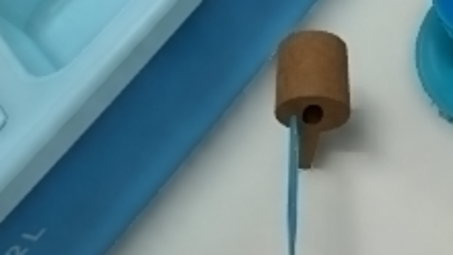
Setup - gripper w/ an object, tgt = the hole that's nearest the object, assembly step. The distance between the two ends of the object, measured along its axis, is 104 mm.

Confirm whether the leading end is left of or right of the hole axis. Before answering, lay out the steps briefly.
Leading end at (294, 116), hole at (312, 115)
Gap along the axis ≈ 1.6 mm
Pushed straight in, it lands at (294, 113)
Its miss has a component of 18.3 px left
Scale that way ≈ 2.36 px/mm
Offset = 18.3 / 2.36 = 7.8 mm
Final answer: Left
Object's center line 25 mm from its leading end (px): (293, 172)
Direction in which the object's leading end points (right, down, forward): [0.02, -0.81, 0.59]
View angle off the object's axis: 61 degrees
